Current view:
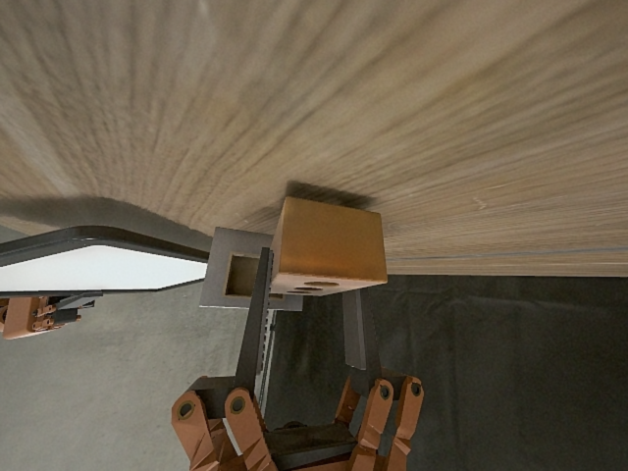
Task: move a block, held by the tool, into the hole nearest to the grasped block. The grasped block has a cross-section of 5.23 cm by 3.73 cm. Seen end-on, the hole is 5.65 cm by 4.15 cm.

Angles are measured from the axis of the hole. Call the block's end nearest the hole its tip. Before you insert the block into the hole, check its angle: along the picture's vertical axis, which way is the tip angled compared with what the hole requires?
Down
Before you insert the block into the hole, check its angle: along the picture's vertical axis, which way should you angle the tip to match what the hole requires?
Up
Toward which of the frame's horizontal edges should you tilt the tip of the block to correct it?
Toward the top edge
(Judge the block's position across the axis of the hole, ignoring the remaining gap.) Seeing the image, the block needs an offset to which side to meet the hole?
The left
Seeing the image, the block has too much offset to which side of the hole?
The right
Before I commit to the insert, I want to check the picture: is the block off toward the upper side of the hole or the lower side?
It's off toward the upper side in the picture.
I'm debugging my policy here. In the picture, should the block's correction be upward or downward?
Downward
